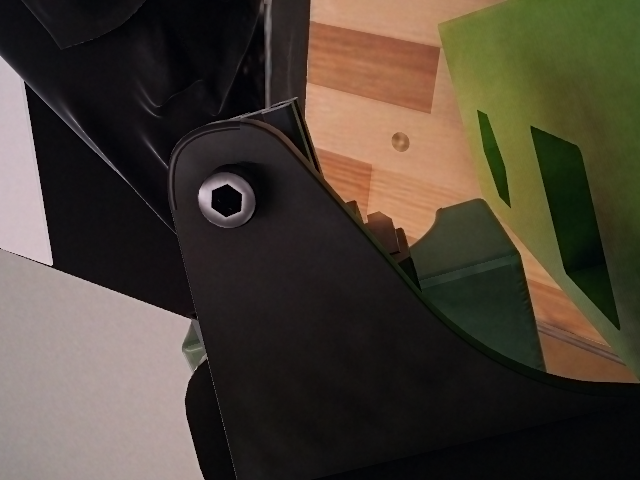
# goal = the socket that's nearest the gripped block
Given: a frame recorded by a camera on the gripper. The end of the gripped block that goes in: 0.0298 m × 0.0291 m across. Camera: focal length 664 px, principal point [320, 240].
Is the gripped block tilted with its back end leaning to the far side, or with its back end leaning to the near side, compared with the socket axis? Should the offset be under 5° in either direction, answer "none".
none
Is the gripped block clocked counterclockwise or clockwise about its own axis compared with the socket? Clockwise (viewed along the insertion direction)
clockwise
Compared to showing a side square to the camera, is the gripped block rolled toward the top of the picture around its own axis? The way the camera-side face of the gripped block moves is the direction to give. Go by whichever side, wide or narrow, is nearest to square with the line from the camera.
no
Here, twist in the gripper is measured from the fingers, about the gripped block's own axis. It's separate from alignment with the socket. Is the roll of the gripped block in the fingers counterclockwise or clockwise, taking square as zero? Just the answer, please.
clockwise
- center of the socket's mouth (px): [571, 219]
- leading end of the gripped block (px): [517, 287]
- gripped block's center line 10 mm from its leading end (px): [466, 301]
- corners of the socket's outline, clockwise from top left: [529, 124], [580, 146], [622, 334], [564, 272]
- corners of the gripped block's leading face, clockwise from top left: [485, 193], [521, 251], [554, 394], [514, 314]
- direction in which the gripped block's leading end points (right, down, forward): [0.95, -0.28, -0.14]
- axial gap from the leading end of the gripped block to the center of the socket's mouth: 13.6 mm
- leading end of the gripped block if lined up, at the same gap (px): [501, 239]
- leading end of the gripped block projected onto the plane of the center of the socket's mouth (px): [588, 268]
